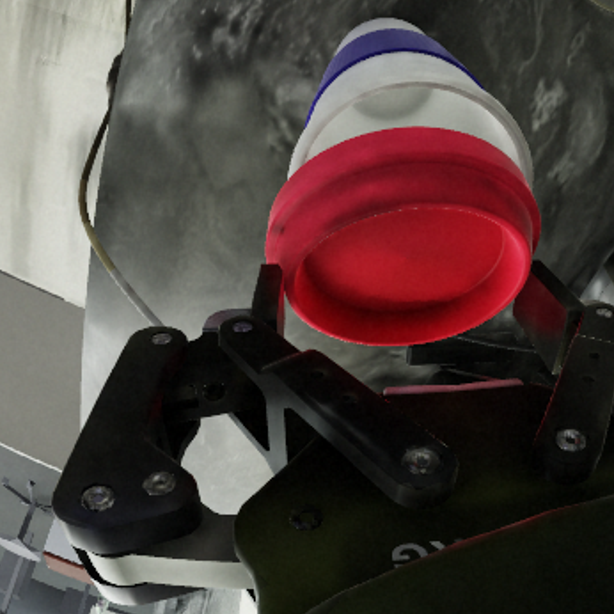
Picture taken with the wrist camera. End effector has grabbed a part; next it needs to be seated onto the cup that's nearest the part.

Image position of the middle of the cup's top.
(413, 197)

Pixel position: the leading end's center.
(402, 232)

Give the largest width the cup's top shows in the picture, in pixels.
248

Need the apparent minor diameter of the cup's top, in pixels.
214

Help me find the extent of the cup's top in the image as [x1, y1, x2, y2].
[287, 77, 533, 292]

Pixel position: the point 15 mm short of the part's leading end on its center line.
(407, 267)

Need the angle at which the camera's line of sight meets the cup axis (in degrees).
31

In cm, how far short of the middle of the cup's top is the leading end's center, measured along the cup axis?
1.26 cm

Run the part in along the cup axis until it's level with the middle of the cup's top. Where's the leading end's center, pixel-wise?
(399, 212)

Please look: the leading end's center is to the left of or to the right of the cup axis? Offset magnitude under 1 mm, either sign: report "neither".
Left

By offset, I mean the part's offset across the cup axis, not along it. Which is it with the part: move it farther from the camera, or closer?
Move it closer to the camera, 5.1 mm.

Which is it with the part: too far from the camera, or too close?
Too far from the camera, 5.1 mm.

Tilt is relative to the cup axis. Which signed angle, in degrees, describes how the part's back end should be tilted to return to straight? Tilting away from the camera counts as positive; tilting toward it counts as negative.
-15°
